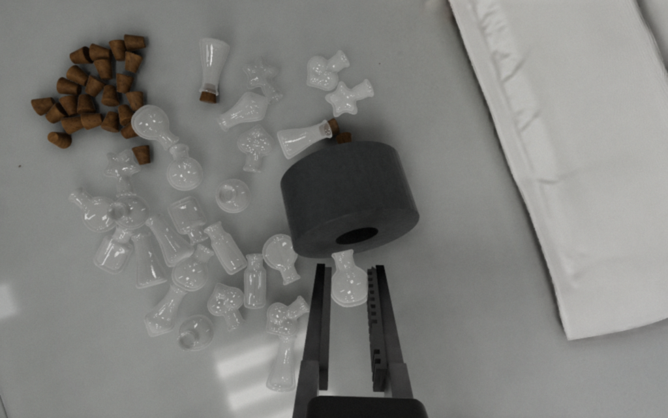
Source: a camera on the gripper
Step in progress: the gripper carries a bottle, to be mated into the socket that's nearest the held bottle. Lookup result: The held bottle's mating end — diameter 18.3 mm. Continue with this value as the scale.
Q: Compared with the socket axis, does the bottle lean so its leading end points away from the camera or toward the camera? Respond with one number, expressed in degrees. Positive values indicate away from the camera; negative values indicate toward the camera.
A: -15
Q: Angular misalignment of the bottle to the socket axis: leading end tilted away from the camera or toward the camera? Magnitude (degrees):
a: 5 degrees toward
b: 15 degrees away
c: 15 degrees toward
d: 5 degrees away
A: c
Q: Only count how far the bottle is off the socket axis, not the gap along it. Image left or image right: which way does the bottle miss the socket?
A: Image left
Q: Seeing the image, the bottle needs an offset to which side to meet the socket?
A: The right
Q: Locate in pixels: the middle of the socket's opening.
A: [357, 236]
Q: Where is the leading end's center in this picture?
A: [341, 251]
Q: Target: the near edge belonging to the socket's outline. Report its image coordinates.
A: [355, 229]
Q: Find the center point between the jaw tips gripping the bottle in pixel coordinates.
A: [349, 276]
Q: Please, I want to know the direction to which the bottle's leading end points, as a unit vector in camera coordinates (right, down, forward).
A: [-0.23, -0.97, 0.12]
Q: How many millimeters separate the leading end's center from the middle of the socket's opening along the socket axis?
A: 5.6 mm
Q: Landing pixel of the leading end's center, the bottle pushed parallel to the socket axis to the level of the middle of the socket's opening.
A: [339, 239]
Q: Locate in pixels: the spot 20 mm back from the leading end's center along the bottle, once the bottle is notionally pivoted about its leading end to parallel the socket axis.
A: [353, 295]
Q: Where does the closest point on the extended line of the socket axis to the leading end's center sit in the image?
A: [360, 247]
